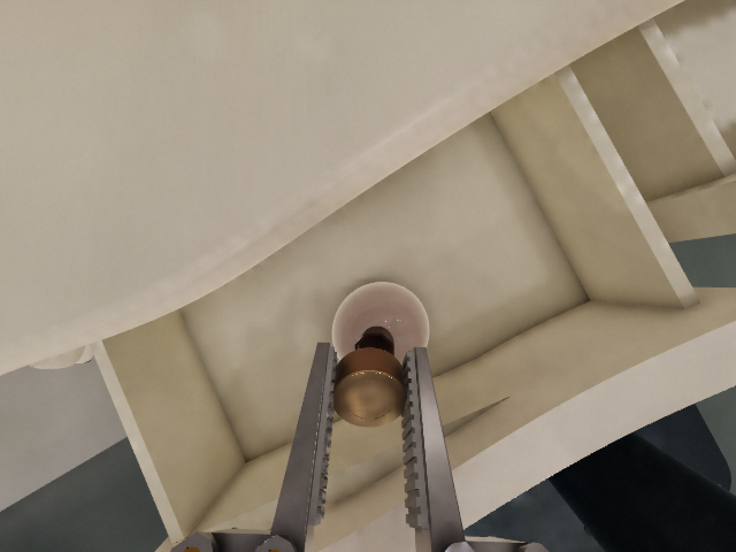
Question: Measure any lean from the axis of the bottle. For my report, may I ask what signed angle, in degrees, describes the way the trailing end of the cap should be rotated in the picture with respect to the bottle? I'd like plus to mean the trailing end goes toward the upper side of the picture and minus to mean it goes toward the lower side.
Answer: +25°
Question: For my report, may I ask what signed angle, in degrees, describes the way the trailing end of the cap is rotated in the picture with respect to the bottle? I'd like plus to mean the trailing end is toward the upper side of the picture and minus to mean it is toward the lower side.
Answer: -25°
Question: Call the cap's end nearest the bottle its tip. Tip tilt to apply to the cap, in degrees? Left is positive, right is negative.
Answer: -5°
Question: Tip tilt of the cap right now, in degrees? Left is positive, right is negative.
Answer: +5°
